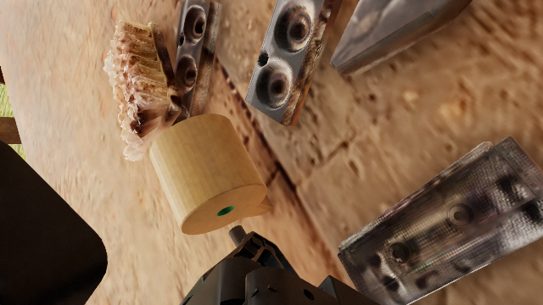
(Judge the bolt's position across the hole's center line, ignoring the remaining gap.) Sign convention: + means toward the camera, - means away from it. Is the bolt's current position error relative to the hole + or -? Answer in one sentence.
The error is -.
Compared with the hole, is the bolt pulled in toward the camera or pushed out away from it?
Pushed out
